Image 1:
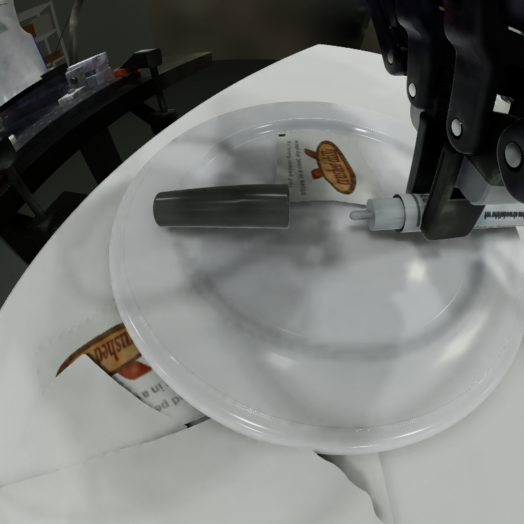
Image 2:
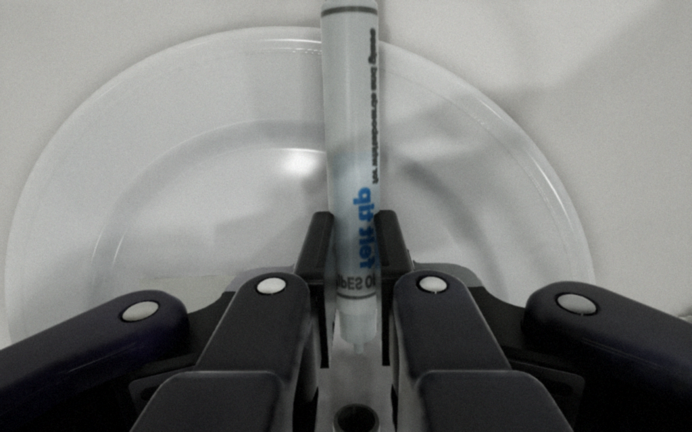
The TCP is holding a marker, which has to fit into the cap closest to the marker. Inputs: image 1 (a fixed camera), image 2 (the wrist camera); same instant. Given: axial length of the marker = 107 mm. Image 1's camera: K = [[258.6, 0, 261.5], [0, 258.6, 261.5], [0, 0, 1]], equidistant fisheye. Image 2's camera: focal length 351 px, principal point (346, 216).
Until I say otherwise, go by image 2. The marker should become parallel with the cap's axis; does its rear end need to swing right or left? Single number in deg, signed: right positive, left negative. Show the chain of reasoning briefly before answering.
Leading end at (358, 352)
50 mm back along its center line: (354, 201)
If it were straight, that would be at (358, 196)
The difference has a component of 4.1 px left
At about 3.57 px/mm, that's 4.1 / 3.57 = 1.1 mm
Its rear end leans asin(1.1 / 50) = 1° that way, so its leading end points right
So: 1

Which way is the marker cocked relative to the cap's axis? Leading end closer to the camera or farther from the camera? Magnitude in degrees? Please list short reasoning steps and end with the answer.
If it were straight, the marker would be seen about 57° from end-on
It's seen about 51° from end-on
Its rear end leans 57 - 51 = 6° closer to the camera, so its leading end points farther from the camera
So: 6° farther

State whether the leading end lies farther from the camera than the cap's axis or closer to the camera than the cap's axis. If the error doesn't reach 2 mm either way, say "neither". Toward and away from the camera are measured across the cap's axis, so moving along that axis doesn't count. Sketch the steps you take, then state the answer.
Image 2: leading end at (358, 352), cap at (356, 419)
Image 1: leading end at (349, 215), cap at (288, 206)
Let g be the gap along the axis, d the offset away from image 2's camera, and s the offset to the right in image 2
s ≈ 0.7 mm
In image 2 it looks 18.4 mm out along the axis: 0.75 g + 0.67 d = 18.4
In image 1 it looks 21.4 mm out along the axis: 1.0 g - 0.03 d + 0.03 s = 21.4
Solving: g = 21.5 mm, d = 3.4 mm
So: farther
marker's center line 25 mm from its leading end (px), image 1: (412, 212)
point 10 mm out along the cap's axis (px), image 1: (318, 206)
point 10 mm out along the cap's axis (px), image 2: (356, 392)
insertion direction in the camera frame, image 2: [0.01, 0.98, 0.20]
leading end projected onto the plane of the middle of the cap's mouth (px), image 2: (358, 411)
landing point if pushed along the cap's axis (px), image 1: (288, 214)
